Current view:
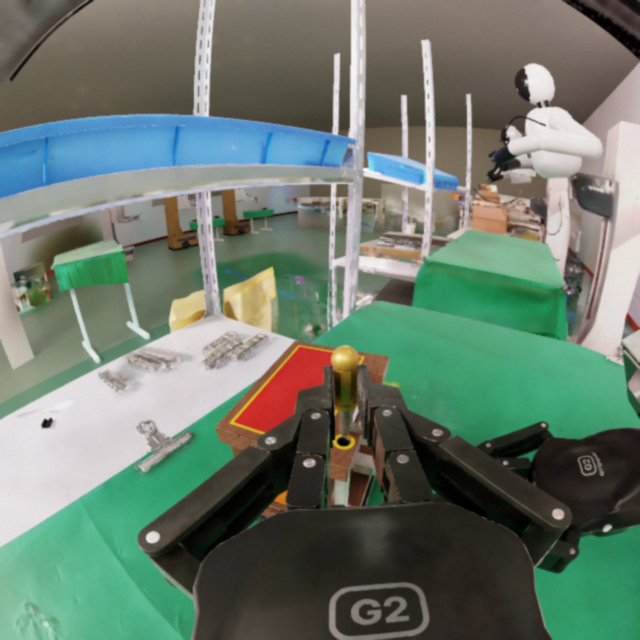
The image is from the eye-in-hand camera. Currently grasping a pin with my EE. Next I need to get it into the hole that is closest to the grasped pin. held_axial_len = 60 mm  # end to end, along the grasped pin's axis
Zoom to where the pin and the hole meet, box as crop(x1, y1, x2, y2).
crop(300, 380, 400, 480)
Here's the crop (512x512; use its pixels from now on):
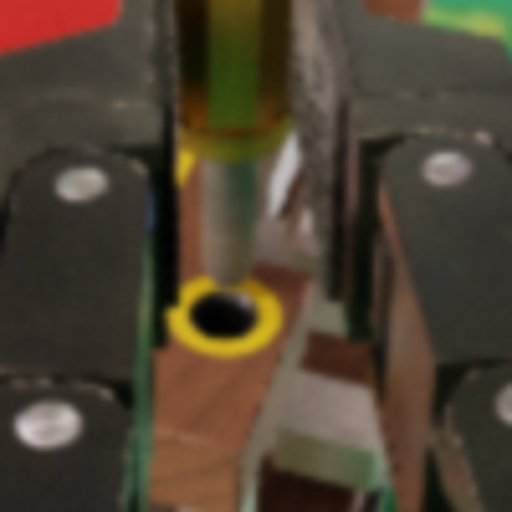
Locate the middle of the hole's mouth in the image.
[224, 314]
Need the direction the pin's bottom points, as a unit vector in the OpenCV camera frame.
[0.04, 0.91, 0.41]
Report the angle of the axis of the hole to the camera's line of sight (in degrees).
43
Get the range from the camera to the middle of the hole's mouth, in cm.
18.9 cm
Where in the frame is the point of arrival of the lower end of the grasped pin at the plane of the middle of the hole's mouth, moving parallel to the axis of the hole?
[227, 288]
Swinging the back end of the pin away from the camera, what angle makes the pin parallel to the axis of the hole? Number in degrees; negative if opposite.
-1
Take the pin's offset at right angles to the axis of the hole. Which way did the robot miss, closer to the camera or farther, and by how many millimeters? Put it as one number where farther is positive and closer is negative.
+4.2 mm
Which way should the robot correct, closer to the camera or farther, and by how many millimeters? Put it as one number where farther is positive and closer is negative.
-4.2 mm
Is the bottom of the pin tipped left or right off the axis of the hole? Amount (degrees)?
1 degree right
